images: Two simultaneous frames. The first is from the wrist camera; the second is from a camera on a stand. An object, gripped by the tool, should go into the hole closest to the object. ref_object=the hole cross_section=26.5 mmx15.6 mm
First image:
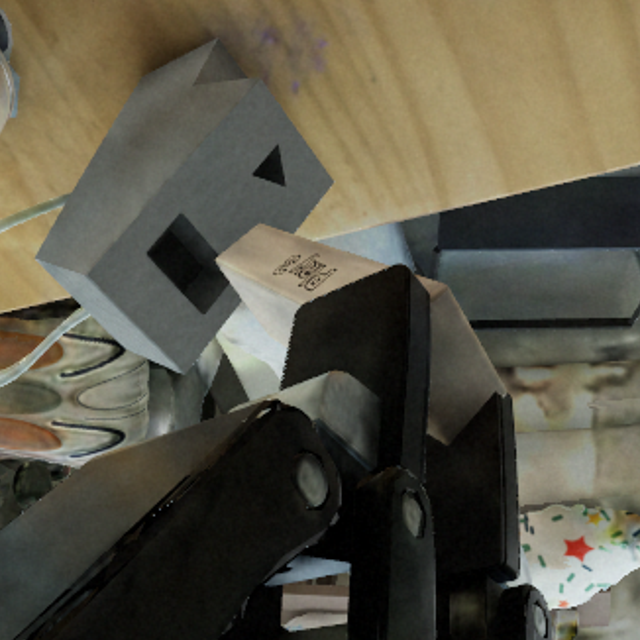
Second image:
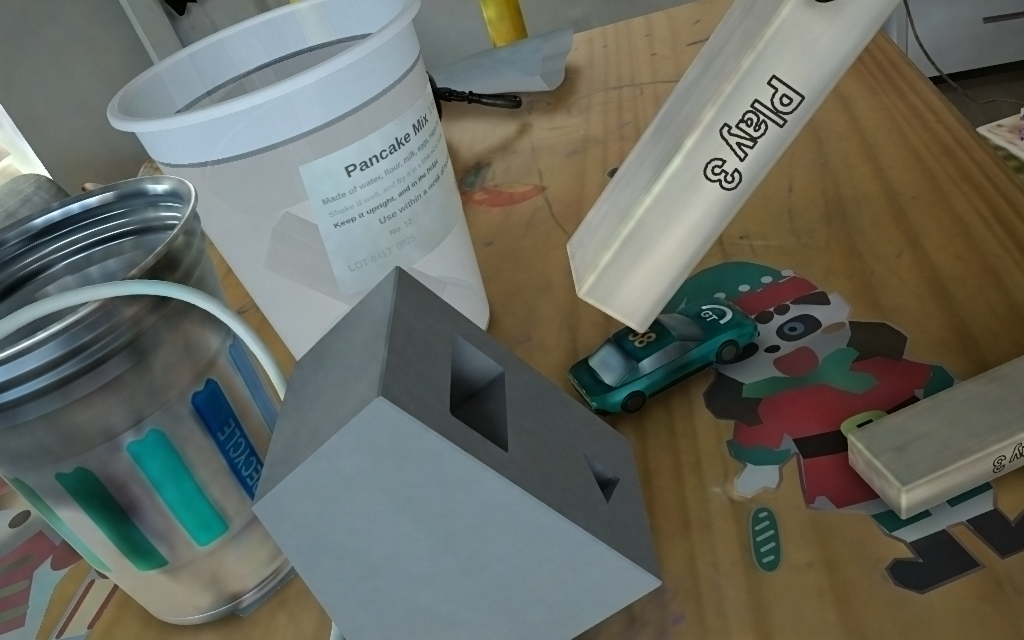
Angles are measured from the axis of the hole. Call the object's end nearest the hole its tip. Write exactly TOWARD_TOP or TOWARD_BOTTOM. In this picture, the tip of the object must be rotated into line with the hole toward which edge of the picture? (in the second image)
TOWARD_TOP
